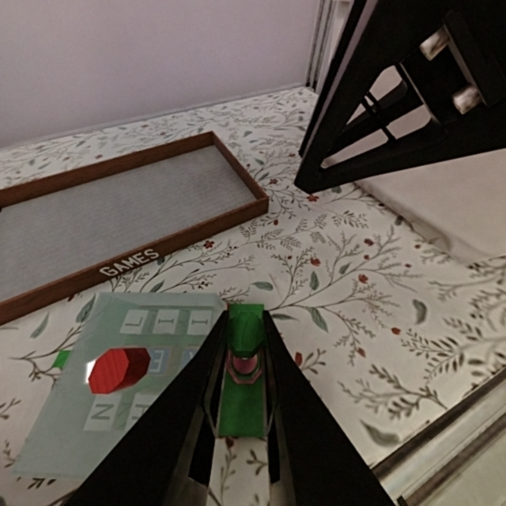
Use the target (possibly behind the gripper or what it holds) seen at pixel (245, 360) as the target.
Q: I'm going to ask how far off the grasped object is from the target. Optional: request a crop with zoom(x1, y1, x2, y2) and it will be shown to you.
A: zoom(180, 280, 380, 480)
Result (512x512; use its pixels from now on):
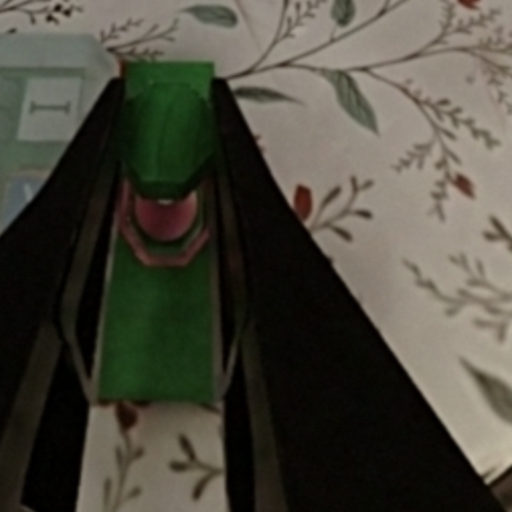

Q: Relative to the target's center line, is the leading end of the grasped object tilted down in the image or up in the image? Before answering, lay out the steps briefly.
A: Leading end at [166, 215]
50 mm back along its center line: [166, 152]
If it were straight, that would be at [147, 244]
The difference has a component of 90.4 px up in the image
At about 5.19 px/mm, that's 90.4 / 5.19 = 17.4 mm
Its back end leans asin(17.4 / 50) = 20° that way, so its leading end points down in the image
=> down

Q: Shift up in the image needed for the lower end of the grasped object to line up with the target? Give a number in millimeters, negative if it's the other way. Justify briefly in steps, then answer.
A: Leading end at [166, 215], target at [166, 205]
Gap along the axis ≈ 7.0 mm
Pushed straight in, it lands at [167, 212]
Its miss has a component of 6.8 px down in the image
Scale that way ≈ 3.55 px/mm
Offset = 6.8 / 3.55 = 1.9 mm
=> 1.9

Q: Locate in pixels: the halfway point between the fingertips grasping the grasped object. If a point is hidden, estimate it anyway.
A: [168, 99]

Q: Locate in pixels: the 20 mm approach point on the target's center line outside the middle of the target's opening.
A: [161, 212]

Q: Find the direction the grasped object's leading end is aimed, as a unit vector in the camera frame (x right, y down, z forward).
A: [-0.03, 0.76, 0.64]
